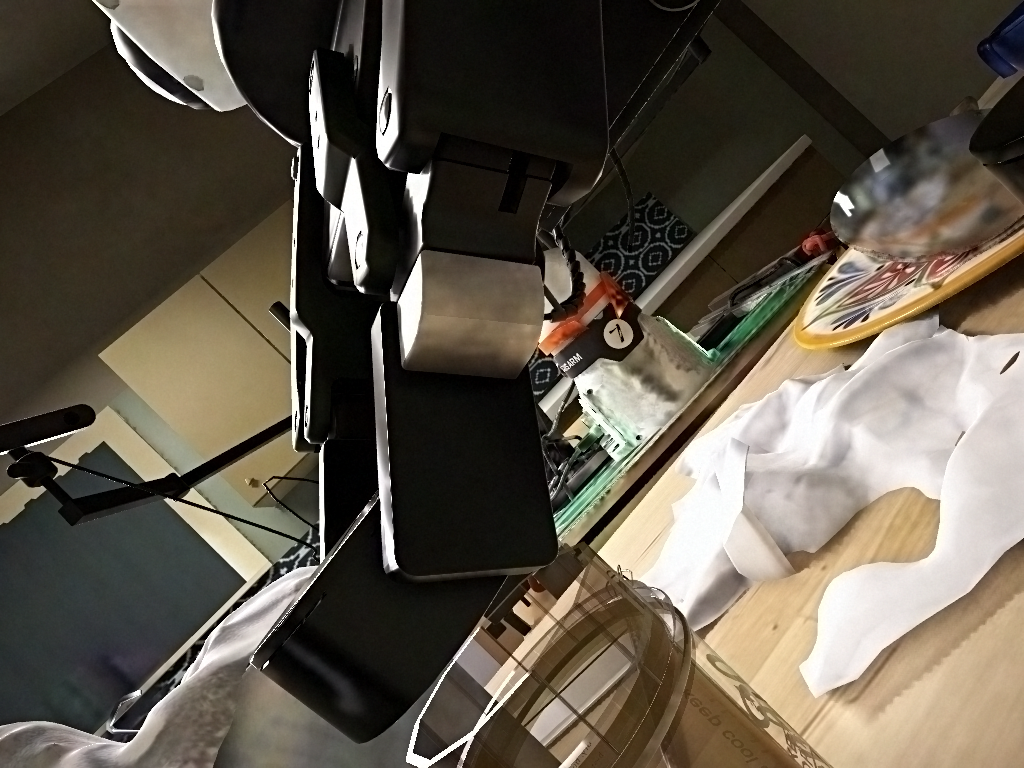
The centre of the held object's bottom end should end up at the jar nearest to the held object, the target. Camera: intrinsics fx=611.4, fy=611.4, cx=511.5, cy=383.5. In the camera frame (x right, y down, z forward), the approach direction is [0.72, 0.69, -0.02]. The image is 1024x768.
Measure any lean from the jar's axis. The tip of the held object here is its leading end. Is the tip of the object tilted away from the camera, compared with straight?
Yes
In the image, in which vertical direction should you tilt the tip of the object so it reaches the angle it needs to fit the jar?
Down
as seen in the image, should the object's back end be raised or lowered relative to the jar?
it should be raised.
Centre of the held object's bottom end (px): [451, 593]
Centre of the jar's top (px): [500, 642]
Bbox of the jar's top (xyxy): [406, 542, 592, 766]
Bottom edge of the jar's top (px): [405, 757]
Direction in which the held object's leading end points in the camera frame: [0.78, 0.62, 0.08]
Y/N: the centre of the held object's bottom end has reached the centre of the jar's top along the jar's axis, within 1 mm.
No
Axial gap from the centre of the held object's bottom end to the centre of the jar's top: 11.3 mm
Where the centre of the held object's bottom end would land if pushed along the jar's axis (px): [500, 641]
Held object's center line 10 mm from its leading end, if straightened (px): [408, 551]
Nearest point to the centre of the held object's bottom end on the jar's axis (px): [451, 594]
